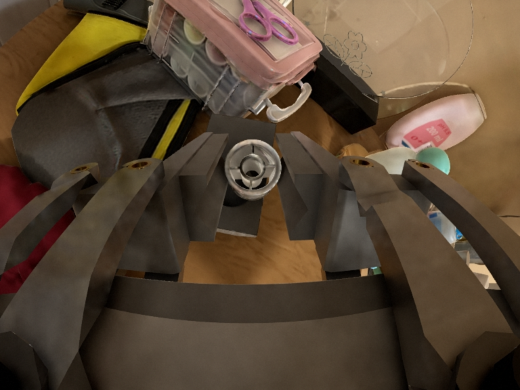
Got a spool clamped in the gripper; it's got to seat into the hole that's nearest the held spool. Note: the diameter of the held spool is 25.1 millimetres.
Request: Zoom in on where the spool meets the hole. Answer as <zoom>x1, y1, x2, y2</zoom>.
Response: <zoom>180, 110, 310, 240</zoom>
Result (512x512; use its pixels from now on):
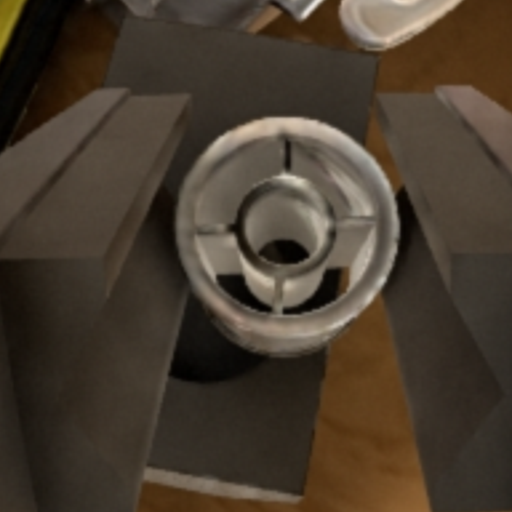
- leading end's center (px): [283, 269]
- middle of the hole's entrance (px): [205, 296]
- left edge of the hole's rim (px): [119, 303]
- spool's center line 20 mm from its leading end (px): [284, 245]
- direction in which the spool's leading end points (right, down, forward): [-0.04, 0.07, 1.00]
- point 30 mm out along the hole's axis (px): [189, 229]
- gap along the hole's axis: 4.7 mm
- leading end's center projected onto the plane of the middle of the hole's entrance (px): [282, 278]
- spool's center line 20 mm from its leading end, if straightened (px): [286, 222]
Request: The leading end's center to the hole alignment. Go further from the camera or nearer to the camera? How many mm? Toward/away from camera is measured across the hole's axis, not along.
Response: 1.8 mm nearer
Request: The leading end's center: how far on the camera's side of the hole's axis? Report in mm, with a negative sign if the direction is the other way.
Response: -1.8
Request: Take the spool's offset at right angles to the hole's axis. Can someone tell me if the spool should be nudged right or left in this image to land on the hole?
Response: It should be nudged left.
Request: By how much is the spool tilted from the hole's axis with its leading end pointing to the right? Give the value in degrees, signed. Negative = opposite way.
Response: 1
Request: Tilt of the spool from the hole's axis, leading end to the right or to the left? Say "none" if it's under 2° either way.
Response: none
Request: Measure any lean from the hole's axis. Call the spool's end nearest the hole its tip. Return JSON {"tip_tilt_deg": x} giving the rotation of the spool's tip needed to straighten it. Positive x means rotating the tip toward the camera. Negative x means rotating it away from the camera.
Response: {"tip_tilt_deg": 8}
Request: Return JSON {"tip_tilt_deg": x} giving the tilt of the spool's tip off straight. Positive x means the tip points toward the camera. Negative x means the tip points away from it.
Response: {"tip_tilt_deg": -8}
